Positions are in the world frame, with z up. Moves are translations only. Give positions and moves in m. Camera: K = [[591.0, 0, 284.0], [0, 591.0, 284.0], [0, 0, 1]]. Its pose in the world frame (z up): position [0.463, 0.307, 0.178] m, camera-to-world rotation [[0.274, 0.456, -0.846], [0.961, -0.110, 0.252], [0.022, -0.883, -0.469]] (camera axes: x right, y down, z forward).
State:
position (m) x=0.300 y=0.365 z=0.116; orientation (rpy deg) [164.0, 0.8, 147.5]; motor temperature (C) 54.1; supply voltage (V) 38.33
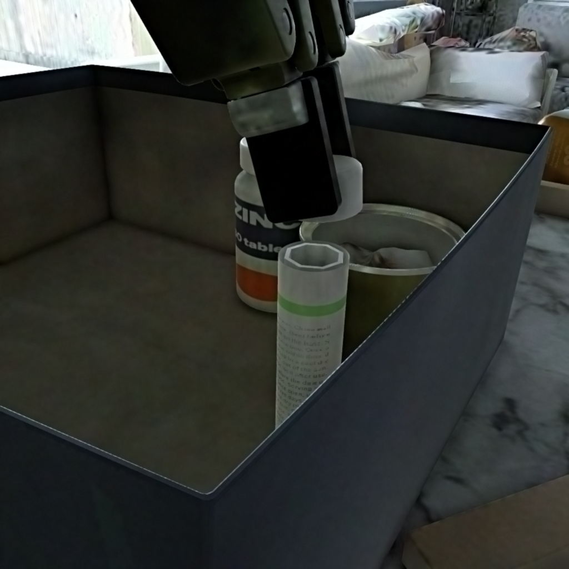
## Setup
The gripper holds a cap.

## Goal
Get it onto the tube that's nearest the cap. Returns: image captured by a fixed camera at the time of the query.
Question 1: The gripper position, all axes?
x=0.300 y=0.365 z=0.116
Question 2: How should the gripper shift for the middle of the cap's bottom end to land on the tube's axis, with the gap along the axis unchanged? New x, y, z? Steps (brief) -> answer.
Now at x=0.300 y=0.365 z=0.116
Move by x=0.001 y=-0.003 z=0.000
x: 0.300 + 0.001 = 0.301
y: 0.365 - 0.003 = 0.362
z: 0.116 + 0.000 = 0.116
Answer: x=0.301 y=0.362 z=0.116
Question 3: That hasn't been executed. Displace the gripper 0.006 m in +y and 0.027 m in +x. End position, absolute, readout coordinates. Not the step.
x=0.327 y=0.371 z=0.116
